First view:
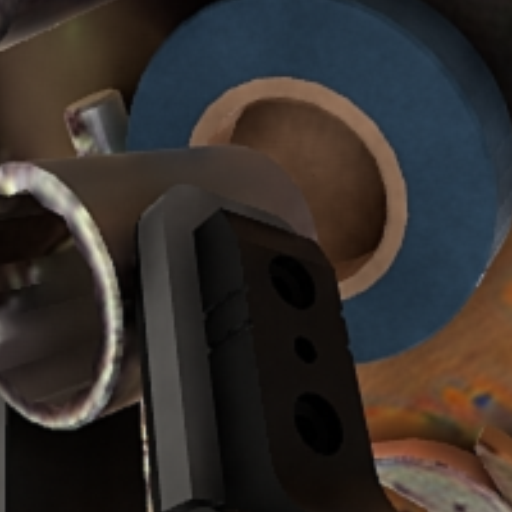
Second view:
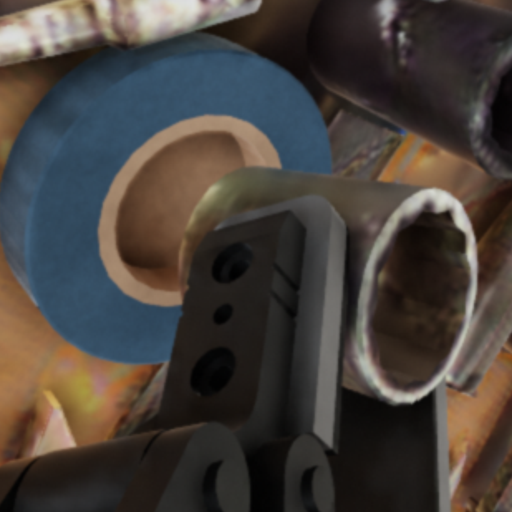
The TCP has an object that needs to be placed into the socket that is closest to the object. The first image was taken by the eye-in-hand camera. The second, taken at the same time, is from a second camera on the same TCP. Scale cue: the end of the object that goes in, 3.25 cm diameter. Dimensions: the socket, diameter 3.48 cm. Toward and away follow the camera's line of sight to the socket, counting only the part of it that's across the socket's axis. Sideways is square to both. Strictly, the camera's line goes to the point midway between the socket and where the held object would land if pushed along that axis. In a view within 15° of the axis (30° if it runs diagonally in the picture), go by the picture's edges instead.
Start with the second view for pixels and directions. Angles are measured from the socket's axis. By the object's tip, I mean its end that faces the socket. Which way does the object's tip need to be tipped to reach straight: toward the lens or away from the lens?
Away from the lens, by 2.4°.
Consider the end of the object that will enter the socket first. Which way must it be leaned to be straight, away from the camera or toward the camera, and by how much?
Away from the camera, 2.4°
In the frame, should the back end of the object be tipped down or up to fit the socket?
down
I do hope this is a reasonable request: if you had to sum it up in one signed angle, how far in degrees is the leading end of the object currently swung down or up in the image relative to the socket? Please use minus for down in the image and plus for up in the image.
-17.8°
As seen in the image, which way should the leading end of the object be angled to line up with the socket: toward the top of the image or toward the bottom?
top
